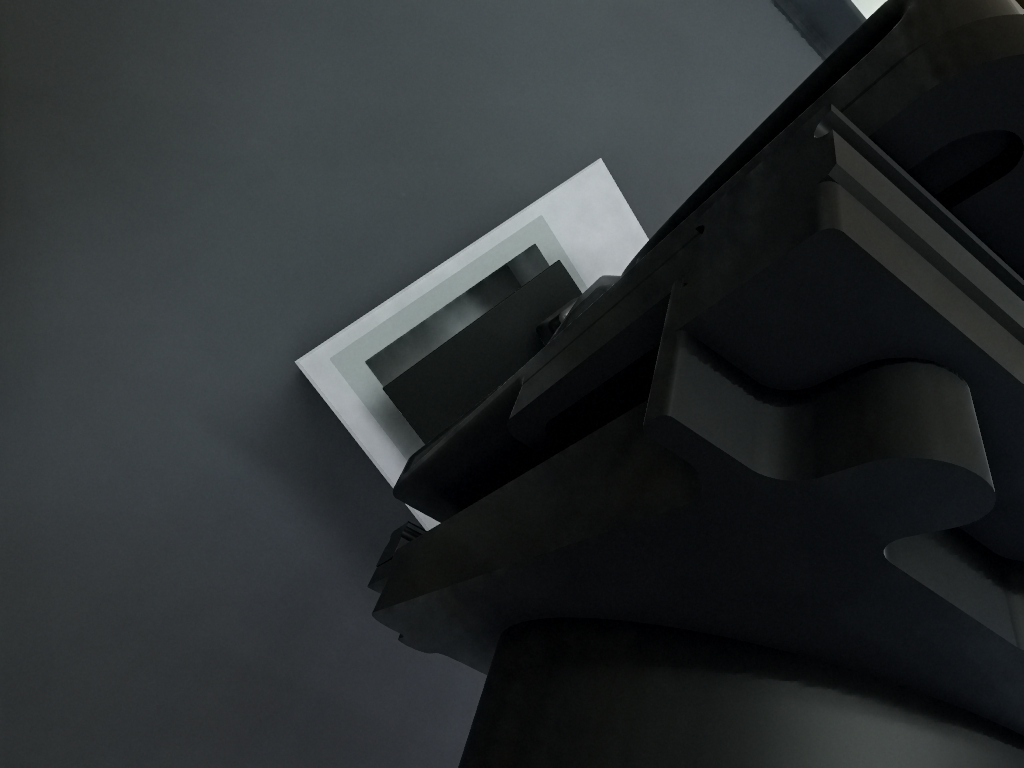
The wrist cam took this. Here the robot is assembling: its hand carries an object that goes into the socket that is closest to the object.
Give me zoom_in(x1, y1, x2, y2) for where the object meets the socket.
zoom_in(230, 140, 800, 710)
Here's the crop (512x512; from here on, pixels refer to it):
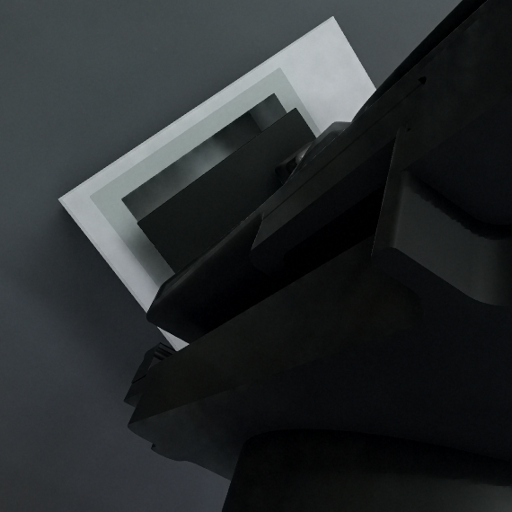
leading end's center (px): (267,230)
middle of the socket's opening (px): (247,209)
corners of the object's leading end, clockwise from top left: (136,222), (294,108), (381,237), (239,357)
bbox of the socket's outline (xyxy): [120, 92, 354, 332]
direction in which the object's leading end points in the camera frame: [-0.27, 0.01, 0.96]
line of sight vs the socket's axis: 19°
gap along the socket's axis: 14.9 mm
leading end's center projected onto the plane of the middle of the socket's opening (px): (253,229)
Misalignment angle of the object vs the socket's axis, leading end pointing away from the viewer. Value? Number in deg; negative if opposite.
4
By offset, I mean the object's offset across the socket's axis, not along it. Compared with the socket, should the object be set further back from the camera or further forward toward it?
Further forward
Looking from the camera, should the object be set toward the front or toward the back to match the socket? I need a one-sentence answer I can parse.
It should be set toward the front.
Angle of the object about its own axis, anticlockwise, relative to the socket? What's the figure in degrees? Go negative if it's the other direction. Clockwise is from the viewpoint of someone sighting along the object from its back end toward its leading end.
0
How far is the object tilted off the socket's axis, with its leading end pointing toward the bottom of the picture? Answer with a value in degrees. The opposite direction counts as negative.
1
